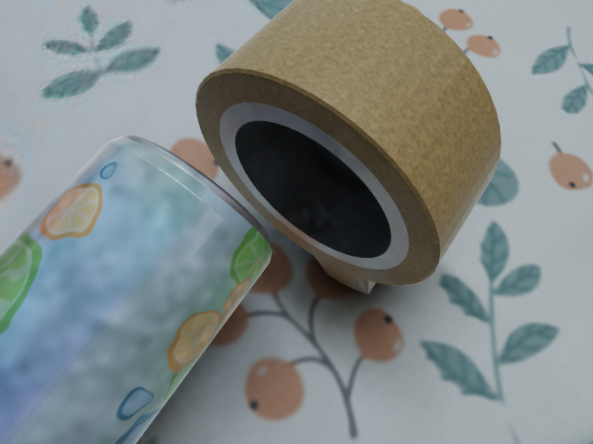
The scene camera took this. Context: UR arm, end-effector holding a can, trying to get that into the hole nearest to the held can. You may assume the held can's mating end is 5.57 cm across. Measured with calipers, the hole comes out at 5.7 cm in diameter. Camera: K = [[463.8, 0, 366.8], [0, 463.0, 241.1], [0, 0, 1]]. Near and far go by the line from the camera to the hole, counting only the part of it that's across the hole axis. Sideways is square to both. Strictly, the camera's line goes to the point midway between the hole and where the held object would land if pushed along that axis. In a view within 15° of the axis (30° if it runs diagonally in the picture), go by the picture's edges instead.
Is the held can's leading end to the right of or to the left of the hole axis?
Left

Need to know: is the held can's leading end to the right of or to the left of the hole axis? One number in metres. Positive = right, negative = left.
-0.0240

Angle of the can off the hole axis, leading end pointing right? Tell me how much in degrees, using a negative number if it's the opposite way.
-4

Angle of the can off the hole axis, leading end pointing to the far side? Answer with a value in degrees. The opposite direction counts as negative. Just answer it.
-8

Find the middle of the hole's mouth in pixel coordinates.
(310, 196)

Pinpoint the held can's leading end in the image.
(204, 192)

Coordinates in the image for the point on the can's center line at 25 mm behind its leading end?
(149, 260)

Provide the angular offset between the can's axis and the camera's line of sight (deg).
81

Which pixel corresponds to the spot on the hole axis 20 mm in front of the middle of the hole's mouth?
(270, 245)

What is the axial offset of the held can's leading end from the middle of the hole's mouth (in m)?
0.0172

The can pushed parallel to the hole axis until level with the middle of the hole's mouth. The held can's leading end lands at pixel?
(241, 155)

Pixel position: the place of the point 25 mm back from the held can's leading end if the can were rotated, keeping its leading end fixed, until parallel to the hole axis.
(143, 255)
